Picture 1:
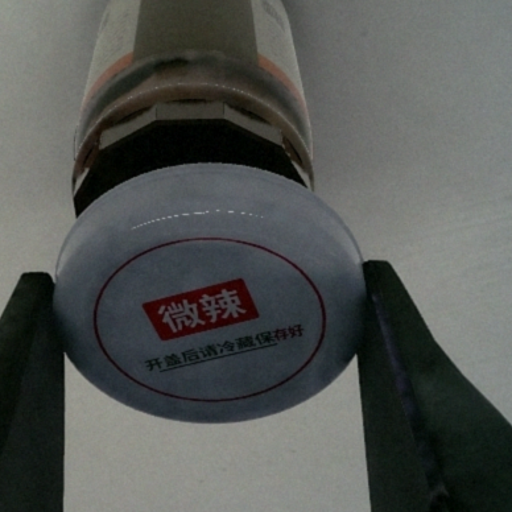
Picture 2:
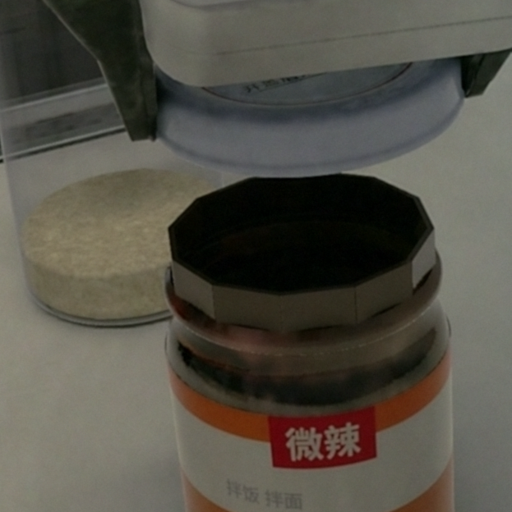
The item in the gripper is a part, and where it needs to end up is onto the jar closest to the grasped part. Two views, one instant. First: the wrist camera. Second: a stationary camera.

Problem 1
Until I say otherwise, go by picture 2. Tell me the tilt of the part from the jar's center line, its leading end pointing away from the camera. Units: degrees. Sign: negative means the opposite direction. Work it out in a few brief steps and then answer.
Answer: If it were straight, the part would be seen about 67° from end-on
It's seen about 65° from end-on
Its back end leans 67 - 65 = 2° toward the camera, so its leading end points away from the camera
Final answer: 2
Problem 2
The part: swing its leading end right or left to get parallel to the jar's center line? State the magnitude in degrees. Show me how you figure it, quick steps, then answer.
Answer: Leading end at (305, 106)
10 mm back along its center line: (301, 60)
If it were straight, that would be at (302, 60)
The difference has a component of 0.5 px left
At about 5.07 px/mm, that's 0.5 / 5.07 = 0.1 mm
Its back end leans asin(0.1 / 10) = 1° that way, so its leading end points right
Final answer: left, 1°
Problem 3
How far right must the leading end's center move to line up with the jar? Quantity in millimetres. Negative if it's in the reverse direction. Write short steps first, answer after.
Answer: Leading end at (305, 106), jar at (297, 227)
Gap along the axis ≈ 26.2 mm
Pushed straight on, it lands at (312, 219)
Its miss has a component of 15.1 px right
Scale that way ≈ 4.79 px/mm
Offset = 15.1 / 4.79 = 3.2 mm
Final answer: -3.2
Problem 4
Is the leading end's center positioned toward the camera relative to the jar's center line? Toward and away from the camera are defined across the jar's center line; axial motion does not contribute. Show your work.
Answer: Picture 2: leading end at (305, 106), jar at (297, 227)
Picture 1: leading end at (208, 288), jar at (192, 221)
Let g be the gap along the axis, d the offset away from picture 2's camera, and s the offset to the right in picture 2
s ≈ 3.2 mm
In picture 2 it looks 24.5 mm out along the axis: 0.88 g + 0.47 d = 24.5
In picture 1 it looks 13.7 mm out along the axis: 0.6 g - 0.8 d + 0.07 s = 13.7
Solving: g = 26.3 mm, d = 2.9 mm
Final answer: no
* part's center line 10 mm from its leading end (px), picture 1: (208, 323)
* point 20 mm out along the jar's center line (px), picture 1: (192, 278)
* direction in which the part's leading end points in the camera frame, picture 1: [0.04, -0.63, 0.78]
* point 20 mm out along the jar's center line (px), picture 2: (291, 141)
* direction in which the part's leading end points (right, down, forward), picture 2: [0.14, 0.86, 0.49]
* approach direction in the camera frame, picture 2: [0.13, 0.87, 0.47]
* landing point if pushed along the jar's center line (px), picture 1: (207, 212)
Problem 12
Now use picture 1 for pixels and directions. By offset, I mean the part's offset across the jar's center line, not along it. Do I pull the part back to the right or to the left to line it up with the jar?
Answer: left
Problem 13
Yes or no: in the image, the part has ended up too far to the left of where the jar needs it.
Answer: No
